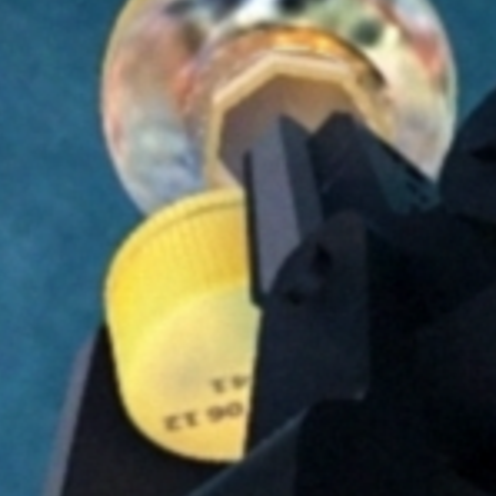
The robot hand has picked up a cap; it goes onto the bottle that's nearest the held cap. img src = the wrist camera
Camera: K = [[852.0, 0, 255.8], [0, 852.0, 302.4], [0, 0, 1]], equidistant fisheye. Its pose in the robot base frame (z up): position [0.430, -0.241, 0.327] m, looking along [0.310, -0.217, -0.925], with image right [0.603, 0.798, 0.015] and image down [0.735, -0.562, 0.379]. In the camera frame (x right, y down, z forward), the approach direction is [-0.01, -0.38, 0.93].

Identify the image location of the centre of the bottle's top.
(297, 156)
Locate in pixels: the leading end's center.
(225, 288)
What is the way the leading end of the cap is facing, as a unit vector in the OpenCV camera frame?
[-0.22, -0.65, 0.73]
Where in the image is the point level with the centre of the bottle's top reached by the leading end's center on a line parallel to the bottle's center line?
(226, 268)
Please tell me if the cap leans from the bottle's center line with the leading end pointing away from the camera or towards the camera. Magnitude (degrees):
Towards, 20 deg
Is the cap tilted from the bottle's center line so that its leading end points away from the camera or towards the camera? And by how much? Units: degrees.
Towards, 20 deg
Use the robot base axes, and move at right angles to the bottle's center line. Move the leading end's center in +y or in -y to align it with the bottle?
+y
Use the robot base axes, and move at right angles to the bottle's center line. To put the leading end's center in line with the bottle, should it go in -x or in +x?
-x
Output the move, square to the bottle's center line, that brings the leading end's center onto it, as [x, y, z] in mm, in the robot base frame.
[-6.7, 16.9, 0.0]
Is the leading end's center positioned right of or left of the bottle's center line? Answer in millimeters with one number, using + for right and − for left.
-11
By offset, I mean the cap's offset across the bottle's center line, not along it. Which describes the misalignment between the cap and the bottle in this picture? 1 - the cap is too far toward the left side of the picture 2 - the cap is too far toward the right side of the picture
1
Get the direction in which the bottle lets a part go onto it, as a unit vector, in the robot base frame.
[0.00, 0.00, -1.00]
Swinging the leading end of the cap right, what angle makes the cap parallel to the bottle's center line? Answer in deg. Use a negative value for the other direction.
+10
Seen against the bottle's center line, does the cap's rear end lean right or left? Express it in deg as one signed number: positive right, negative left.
+10
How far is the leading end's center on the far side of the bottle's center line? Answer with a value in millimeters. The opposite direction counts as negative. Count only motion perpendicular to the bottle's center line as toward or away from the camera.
+15
